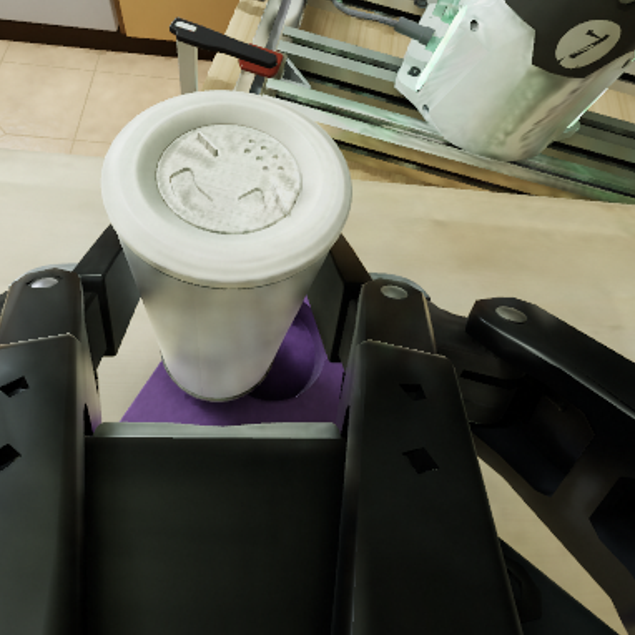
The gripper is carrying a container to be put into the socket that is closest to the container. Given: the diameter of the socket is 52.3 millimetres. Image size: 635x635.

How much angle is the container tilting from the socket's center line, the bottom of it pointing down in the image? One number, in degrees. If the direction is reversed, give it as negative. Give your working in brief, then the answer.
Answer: Bottom at (218, 341)
50 mm back along its center line: (222, 294)
If it were straight, that would be at (222, 306)
The difference has a component of 11.7 px up in the image
At about 2.86 px/mm, that's 11.7 / 2.86 = 4.1 mm
Its rear end leans asin(4.1 / 50) = 5° that way, so its bottom points down in the image
So: 5
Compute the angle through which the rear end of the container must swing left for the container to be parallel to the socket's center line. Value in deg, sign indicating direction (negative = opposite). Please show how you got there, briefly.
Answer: Bottom at (218, 341)
50 mm back along its center line: (222, 294)
If it were straight, that would be at (222, 306)
The difference has a component of 0.8 px left
At about 3.02 px/mm, that's 0.8 / 3.02 = 0.3 mm
Its rear end leans asin(0.3 / 50) = 0° that way
So: 0
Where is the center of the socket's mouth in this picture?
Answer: (271, 341)
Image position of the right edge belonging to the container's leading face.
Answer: (275, 342)
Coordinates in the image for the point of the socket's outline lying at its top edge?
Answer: (269, 289)
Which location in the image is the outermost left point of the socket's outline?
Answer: (214, 340)
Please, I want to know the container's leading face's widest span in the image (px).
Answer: 115
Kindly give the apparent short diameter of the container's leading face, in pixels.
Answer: 111
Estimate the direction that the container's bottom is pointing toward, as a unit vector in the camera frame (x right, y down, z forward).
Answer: [-0.09, 0.50, 0.86]
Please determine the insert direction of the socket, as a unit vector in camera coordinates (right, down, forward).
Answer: [-0.09, 0.42, 0.90]
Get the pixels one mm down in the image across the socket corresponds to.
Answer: 2.1
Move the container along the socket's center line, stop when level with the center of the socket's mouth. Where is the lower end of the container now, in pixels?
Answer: (218, 344)
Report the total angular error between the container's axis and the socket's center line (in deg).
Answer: 5
